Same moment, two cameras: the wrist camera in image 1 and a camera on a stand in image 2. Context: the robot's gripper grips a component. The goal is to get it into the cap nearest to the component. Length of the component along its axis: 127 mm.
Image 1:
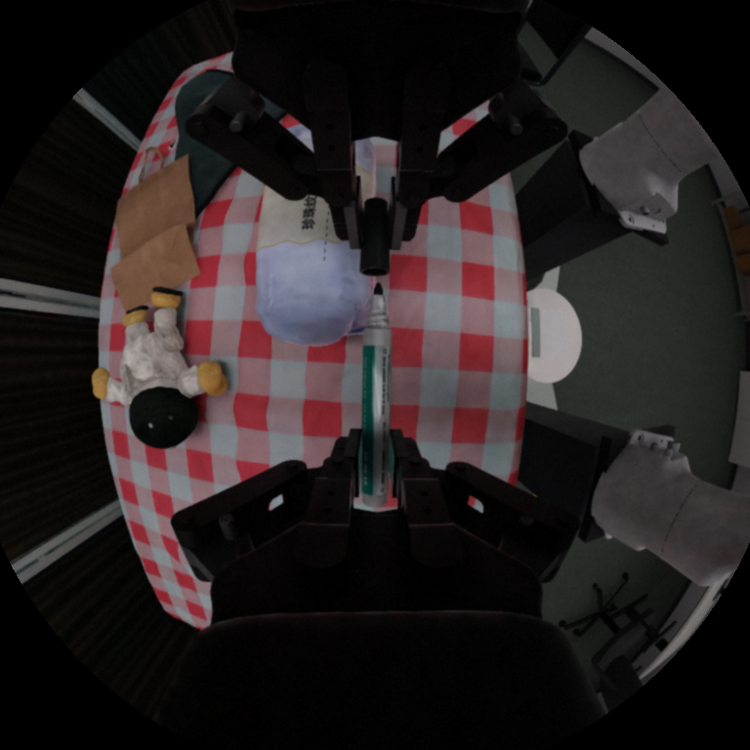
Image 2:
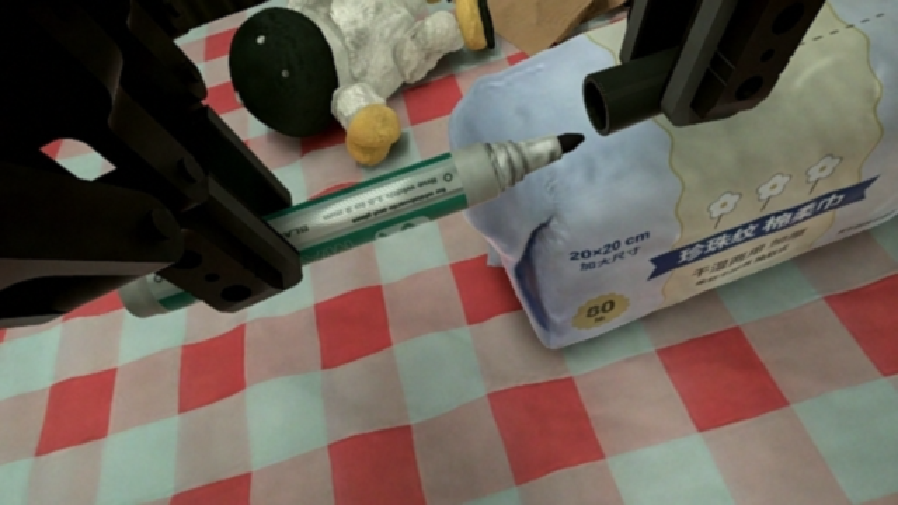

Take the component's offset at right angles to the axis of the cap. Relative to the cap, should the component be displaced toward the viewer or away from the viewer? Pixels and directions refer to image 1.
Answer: Toward the viewer
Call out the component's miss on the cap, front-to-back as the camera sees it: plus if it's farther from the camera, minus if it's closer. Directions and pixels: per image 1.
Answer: +7.2 mm
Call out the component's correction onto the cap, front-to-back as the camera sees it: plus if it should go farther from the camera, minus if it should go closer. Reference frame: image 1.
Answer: -7.2 mm
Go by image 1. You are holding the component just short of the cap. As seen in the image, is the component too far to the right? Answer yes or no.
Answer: Yes
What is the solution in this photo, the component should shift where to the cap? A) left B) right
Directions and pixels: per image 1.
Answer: A
